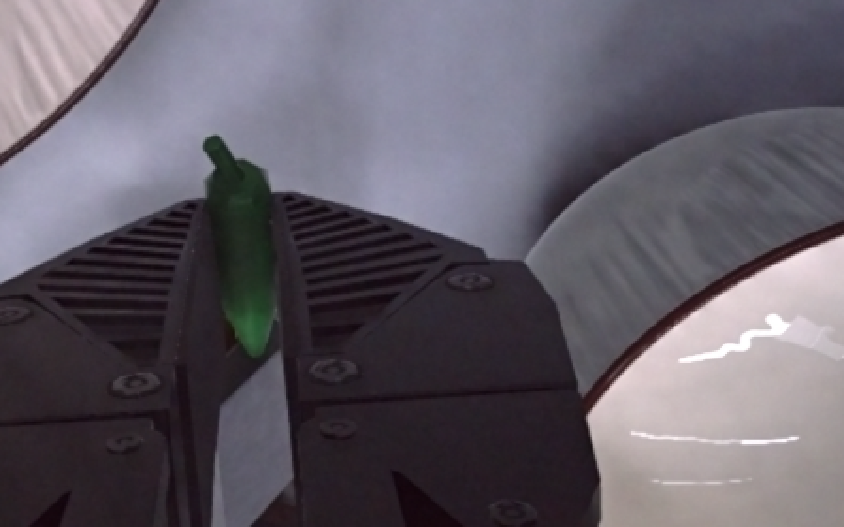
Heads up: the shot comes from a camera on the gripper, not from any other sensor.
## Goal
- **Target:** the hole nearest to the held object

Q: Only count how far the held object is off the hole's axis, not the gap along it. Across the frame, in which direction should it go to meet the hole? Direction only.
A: left
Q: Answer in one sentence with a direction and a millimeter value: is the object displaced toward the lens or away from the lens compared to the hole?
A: It is displaced 5.9 mm toward the lens.
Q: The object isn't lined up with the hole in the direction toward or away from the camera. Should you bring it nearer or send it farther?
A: Farther
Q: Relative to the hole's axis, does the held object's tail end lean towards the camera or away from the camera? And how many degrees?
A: Towards, 14°
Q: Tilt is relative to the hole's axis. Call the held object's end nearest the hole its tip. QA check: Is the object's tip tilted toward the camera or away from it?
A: The tip is tilted 14° away from the camera.
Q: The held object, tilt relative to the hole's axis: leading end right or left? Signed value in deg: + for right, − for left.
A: 2
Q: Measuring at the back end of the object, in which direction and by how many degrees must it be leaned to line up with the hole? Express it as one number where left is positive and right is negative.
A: -2°
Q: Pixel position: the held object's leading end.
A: (255, 350)
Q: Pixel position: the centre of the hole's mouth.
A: (204, 336)
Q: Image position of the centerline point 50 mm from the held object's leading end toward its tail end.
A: (235, 167)
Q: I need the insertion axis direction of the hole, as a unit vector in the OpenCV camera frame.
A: [0.08, 0.86, 0.50]
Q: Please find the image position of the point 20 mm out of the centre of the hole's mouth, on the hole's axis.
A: (195, 253)
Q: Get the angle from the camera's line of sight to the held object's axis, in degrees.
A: 32°
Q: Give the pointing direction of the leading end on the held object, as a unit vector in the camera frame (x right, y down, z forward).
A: [0.09, 0.71, 0.70]
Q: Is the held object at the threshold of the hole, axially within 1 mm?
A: Yes
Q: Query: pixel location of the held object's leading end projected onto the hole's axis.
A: (203, 333)
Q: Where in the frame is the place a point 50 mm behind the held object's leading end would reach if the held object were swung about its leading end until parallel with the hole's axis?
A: (237, 117)
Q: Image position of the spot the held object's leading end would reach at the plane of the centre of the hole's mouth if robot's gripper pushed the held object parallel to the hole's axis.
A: (255, 354)
